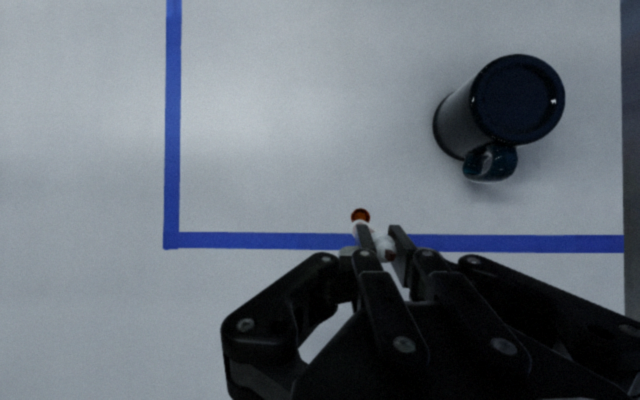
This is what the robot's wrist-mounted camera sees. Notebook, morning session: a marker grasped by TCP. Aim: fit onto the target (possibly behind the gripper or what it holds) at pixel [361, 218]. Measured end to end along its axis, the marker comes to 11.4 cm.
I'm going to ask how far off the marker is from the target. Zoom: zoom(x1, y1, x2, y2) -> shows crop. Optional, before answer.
zoom(320, 180, 420, 280)
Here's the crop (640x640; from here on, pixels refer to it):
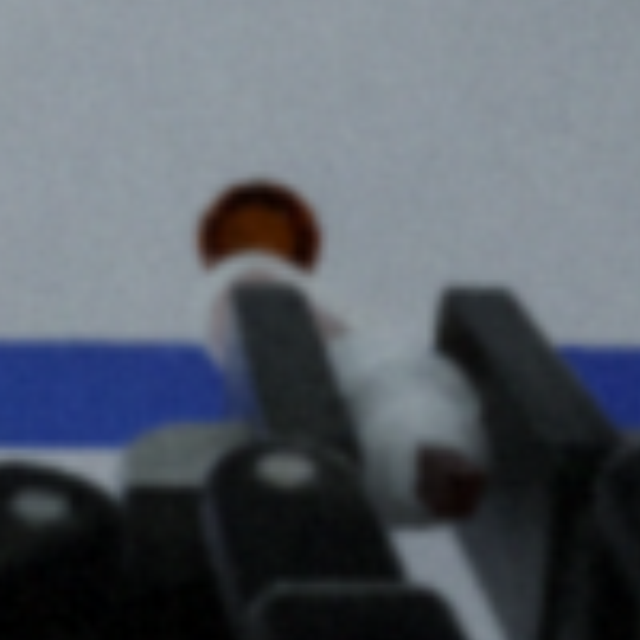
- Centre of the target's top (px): (263, 243)
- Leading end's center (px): (254, 312)
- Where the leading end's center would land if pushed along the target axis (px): (251, 309)
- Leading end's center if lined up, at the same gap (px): (266, 245)
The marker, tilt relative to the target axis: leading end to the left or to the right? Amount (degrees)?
Left, 3 degrees
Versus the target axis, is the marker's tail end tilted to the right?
Yes
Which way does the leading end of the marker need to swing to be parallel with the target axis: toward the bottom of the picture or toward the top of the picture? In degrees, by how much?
Down, 2 degrees
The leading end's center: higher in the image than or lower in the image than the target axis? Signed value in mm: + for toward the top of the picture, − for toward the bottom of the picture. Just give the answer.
-9.8
